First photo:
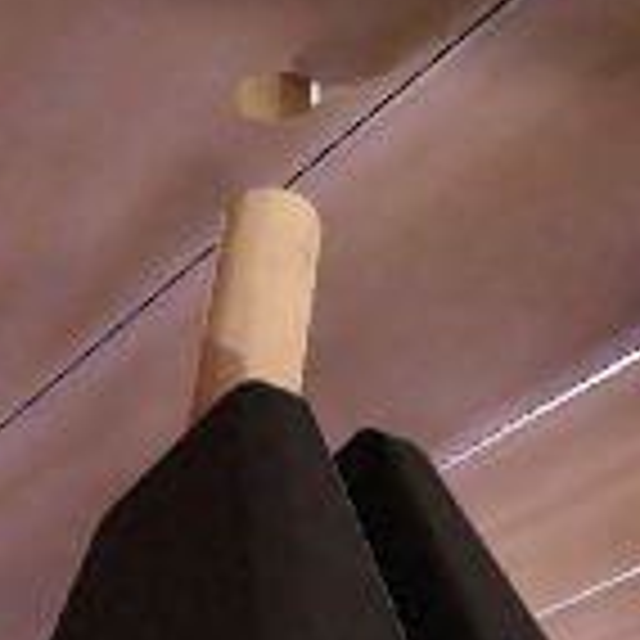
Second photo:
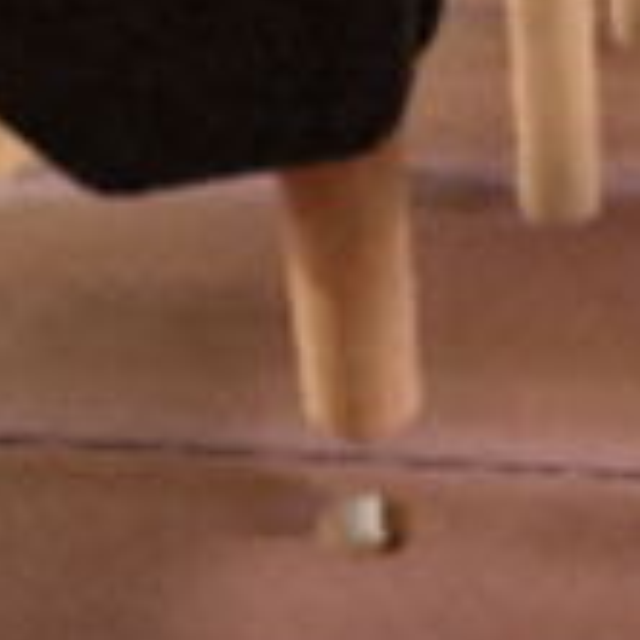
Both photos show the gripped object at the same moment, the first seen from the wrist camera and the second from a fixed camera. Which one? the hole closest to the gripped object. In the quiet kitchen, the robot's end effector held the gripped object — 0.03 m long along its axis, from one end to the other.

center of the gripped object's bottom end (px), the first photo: (273, 209)
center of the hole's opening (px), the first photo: (275, 96)
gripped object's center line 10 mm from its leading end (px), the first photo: (248, 368)
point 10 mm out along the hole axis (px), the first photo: (286, 245)
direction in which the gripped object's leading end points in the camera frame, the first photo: [0.10, -0.77, 0.63]
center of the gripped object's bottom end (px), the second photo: (363, 409)
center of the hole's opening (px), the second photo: (367, 526)
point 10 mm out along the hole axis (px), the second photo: (348, 361)
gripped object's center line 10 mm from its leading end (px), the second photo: (348, 248)
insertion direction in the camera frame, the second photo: [0.10, 0.79, 0.60]
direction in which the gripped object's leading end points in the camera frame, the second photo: [0.08, 0.66, 0.75]
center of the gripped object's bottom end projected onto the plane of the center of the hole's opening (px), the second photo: (377, 530)
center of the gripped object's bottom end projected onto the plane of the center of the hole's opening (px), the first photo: (266, 100)

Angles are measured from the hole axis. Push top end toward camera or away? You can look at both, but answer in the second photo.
away

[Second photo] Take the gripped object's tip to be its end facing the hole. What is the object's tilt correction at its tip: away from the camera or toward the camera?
The tip needs 11° toward the camera.

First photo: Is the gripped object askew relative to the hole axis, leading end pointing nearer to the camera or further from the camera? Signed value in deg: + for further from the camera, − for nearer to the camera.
3
